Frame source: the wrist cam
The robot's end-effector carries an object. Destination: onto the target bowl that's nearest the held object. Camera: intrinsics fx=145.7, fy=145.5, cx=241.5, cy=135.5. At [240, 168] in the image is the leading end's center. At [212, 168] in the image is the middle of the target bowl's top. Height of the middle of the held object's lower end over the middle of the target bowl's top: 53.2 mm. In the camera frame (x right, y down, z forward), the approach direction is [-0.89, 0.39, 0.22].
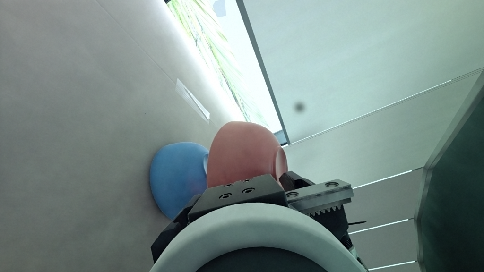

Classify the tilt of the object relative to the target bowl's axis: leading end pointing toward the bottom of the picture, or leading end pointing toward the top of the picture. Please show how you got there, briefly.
Leading end at [240, 168]
50 mm back along its center line: [275, 169]
If it were straight, that would be at [274, 155]
The difference has a component of 12.1 px toward the bottom of the picture
At about 0.82 px/mm, that's 12.1 / 0.82 = 14.8 mm
Its rear end leans asin(14.8 / 50) = 17° that way, so its leading end points toward the top of the picture
Answer: up
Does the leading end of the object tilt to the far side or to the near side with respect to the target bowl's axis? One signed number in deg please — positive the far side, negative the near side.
16
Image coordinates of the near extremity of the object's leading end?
[205, 179]
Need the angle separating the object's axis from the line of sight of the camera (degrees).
59
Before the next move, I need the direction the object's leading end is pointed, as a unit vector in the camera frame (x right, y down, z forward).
[-0.86, 0.11, 0.50]
